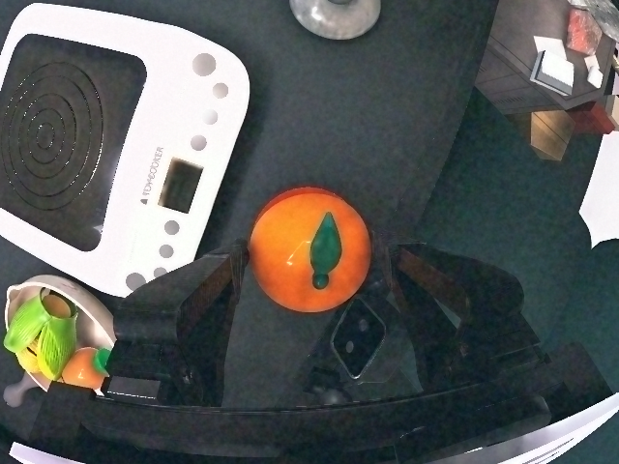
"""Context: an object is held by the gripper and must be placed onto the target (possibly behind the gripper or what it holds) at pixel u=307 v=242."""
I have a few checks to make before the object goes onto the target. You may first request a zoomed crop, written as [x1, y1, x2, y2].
[180, 140, 400, 360]
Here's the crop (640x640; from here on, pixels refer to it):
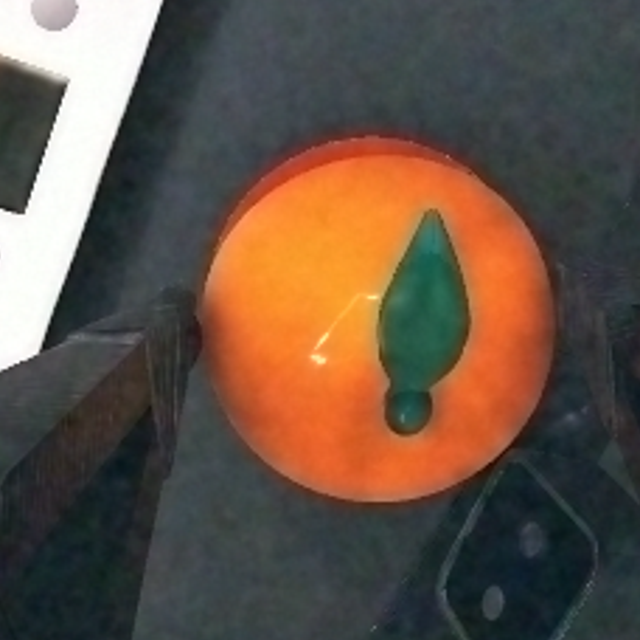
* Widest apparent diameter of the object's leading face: 347 px
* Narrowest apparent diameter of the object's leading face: 304 px
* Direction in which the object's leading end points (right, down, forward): [-0.11, -0.43, 0.90]
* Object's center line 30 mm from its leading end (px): (401, 422)
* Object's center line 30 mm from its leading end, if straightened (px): (398, 387)
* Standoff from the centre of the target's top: 14.4 mm
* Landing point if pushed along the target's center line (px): (370, 297)
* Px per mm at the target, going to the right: 5.4

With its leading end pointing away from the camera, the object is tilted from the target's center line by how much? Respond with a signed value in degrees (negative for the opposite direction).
-11

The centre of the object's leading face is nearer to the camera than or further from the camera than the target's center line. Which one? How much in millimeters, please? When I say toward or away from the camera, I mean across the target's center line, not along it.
Nearer, 0.4 mm
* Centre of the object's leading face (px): (377, 321)
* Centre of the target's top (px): (370, 299)
